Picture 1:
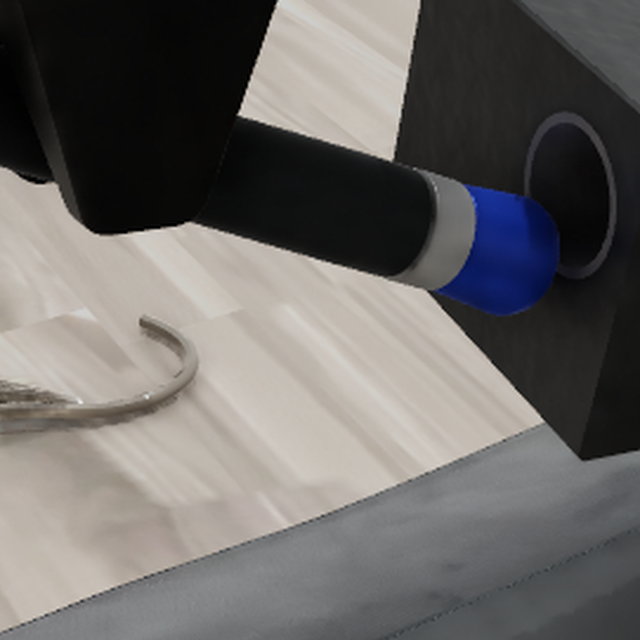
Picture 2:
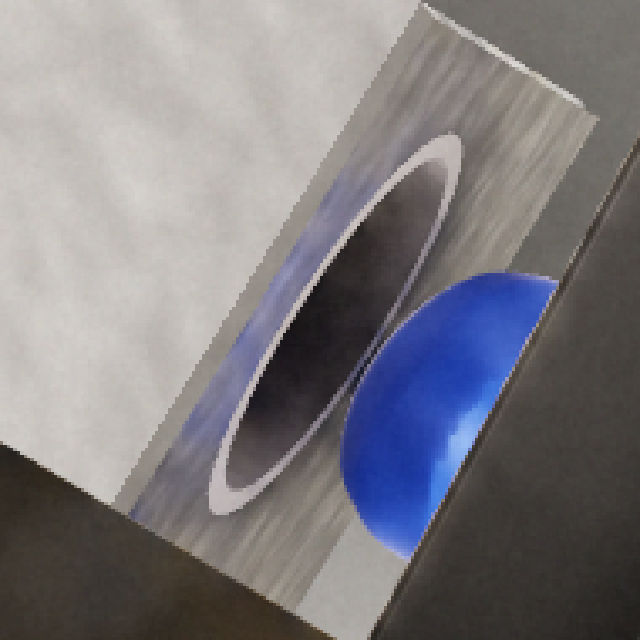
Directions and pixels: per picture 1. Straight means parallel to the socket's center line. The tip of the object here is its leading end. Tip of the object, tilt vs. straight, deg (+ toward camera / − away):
-10°
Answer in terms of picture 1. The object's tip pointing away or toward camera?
away
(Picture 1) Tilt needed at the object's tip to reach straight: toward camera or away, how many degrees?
Toward, 10°
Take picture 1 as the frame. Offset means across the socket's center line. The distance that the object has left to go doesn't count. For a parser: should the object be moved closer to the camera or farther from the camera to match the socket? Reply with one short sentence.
It should be moved closer to the camera.
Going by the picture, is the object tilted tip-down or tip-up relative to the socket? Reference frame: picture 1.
tip-down
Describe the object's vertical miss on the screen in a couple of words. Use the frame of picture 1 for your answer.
Too far down
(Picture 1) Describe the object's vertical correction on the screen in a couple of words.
Move it up
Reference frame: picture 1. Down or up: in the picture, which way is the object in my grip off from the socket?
down
